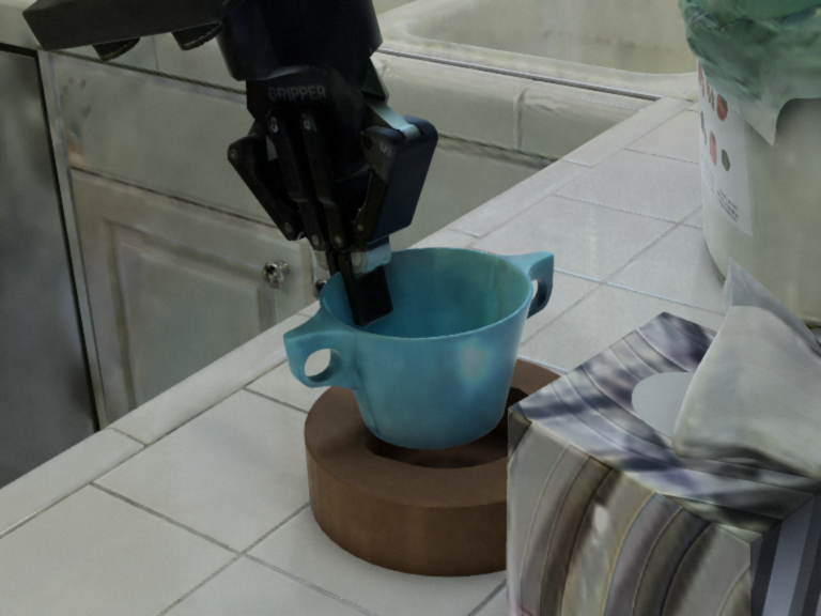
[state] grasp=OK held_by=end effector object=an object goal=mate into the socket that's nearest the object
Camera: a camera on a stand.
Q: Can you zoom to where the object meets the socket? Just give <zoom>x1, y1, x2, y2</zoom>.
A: <zoom>270, 180, 680, 590</zoom>
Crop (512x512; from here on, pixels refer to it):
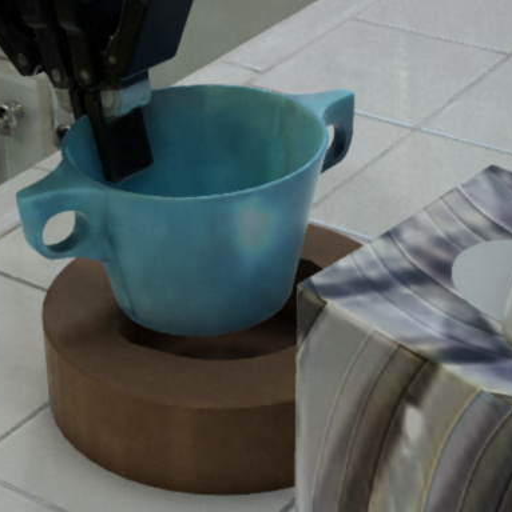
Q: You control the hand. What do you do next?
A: Move the object 7.9 mm right and 1.7 mm toward the camera. Then guide it straight in.
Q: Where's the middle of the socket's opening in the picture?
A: (224, 300)
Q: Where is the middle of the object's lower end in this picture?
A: (203, 292)
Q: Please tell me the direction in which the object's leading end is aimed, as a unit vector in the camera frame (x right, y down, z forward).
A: [0.05, 0.89, 0.44]
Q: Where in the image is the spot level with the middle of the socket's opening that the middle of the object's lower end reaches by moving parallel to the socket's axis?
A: (203, 298)
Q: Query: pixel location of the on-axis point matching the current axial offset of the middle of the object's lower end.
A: (224, 293)
